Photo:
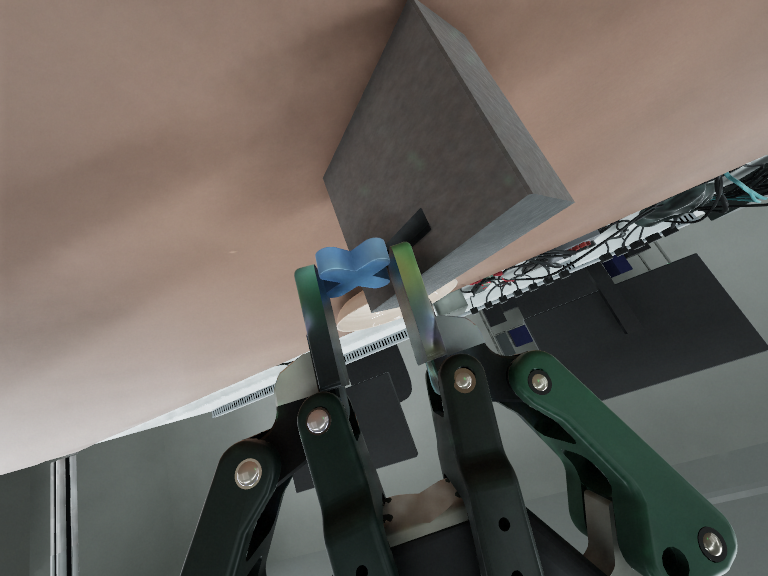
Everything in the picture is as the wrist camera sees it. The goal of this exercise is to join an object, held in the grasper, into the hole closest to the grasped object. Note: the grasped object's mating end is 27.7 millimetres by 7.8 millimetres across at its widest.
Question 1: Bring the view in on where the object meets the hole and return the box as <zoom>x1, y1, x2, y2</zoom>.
<zoom>280, 210, 460, 390</zoom>
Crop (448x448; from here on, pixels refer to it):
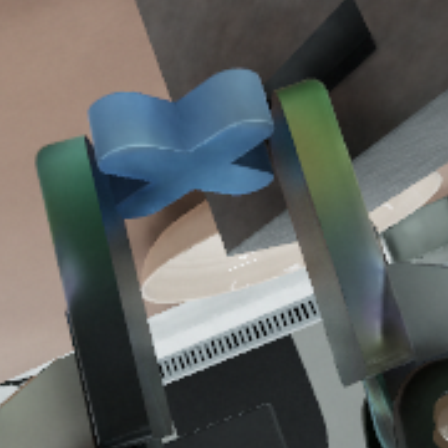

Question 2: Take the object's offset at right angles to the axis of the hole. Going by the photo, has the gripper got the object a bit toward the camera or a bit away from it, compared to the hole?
A bit away from the camera, 1 mm.

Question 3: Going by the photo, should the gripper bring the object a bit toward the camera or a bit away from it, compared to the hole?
A bit toward the camera, 1 mm.

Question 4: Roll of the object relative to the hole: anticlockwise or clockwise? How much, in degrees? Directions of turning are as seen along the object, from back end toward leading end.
clockwise, 1°

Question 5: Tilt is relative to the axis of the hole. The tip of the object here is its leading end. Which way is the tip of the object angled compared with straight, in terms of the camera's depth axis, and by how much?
Away from the camera, 9°

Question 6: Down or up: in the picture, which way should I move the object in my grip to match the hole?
up

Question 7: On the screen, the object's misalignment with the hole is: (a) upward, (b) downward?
(b) downward

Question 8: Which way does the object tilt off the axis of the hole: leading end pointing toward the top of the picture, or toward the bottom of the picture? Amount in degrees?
down, 12°

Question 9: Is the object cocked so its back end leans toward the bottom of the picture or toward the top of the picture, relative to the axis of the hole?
up

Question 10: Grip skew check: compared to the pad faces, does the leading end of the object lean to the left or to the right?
right

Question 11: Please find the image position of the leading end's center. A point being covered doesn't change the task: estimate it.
x=259, y=164

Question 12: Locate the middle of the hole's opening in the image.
x=306, y=77

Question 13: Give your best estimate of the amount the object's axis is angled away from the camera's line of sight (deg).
43°

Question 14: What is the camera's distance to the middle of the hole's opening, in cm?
11.1 cm

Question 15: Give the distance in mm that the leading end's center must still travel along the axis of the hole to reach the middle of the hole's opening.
10 mm

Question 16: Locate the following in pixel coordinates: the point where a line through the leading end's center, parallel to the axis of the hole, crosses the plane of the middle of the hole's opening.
x=305, y=158
